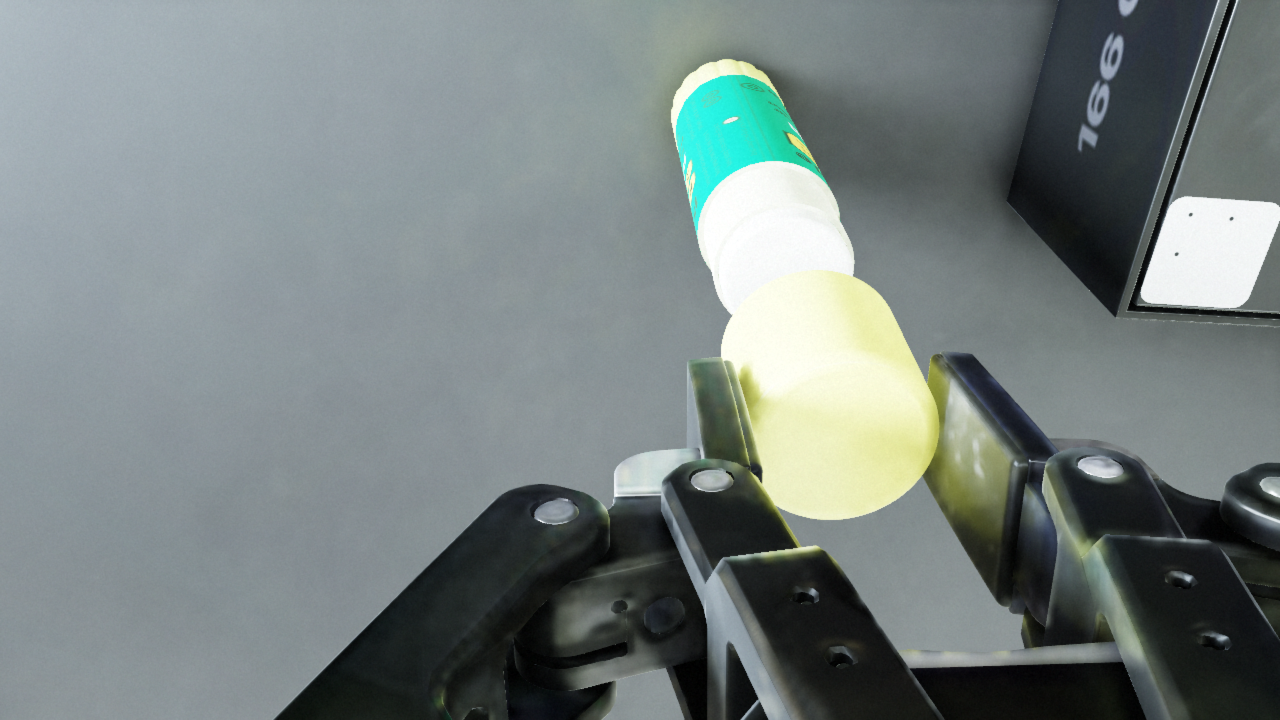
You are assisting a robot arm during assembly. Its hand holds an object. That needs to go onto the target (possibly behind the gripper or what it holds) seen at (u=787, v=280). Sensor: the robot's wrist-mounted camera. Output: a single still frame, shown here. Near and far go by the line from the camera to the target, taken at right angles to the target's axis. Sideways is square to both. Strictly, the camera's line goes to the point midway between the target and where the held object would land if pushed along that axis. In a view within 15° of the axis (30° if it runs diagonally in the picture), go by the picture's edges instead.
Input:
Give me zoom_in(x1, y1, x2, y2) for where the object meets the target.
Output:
zoom_in(610, 150, 960, 500)
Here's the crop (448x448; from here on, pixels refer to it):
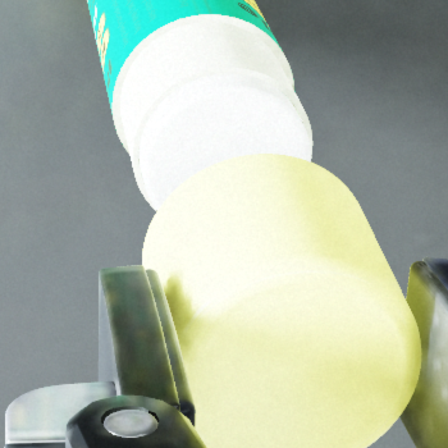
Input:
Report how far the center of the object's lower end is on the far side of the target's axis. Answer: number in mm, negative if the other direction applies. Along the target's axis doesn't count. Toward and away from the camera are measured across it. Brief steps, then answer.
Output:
Leading end at [254, 255], target at [227, 166]
Gap along the axis ≈ 19.3 mm
Pushed straight on, it lands at [232, 193]
Its miss has a component of 26.8 px away from the camera
Scale that way ≈ 6.05 px/mm
Offset = 26.8 / 6.05 = 4.4 mm
So: +4.4
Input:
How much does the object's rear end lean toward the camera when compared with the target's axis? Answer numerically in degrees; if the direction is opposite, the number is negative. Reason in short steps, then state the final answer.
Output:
If it were straight, the object would be seen about 30° from end-on
It's seen about 31° from end-on
Its rear end leans 31 - 30 = 1° away from the camera, so its leading end points toward the camera
So: -1
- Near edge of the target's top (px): [200, 92]
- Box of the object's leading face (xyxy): [141, 153, 368, 350]
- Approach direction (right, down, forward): [-0.04, -0.48, 0.87]
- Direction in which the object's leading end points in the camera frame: [-0.03, -0.50, 0.87]
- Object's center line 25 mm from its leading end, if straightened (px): [291, 354]
